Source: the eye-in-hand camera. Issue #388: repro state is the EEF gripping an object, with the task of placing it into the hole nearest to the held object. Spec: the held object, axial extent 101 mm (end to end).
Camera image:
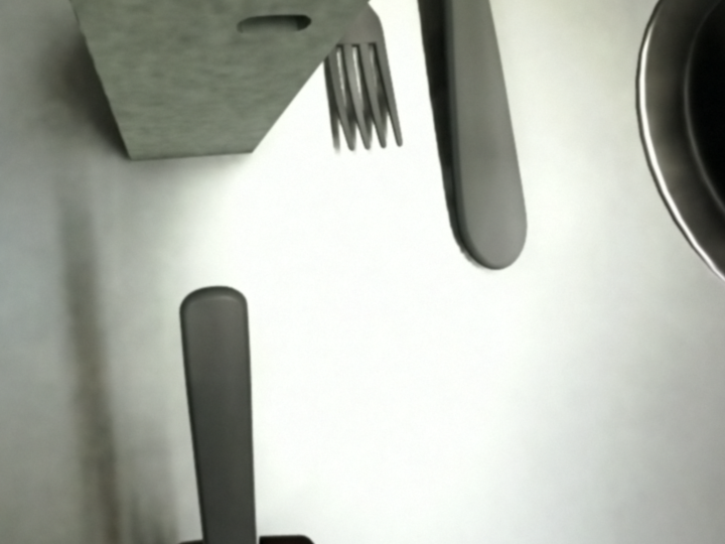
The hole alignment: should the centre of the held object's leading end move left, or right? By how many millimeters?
right, 9.0 mm
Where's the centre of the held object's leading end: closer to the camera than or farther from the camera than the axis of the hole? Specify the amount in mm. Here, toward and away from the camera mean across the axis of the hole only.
farther, 2.5 mm
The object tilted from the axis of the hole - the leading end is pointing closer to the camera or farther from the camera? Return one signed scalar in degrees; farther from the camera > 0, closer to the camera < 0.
-17
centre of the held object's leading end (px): x=212, y=287
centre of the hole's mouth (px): x=273, y=24
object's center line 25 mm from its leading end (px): x=226, y=502
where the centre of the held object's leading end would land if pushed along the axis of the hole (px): x=190, y=44
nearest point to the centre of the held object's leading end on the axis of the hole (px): x=302, y=280
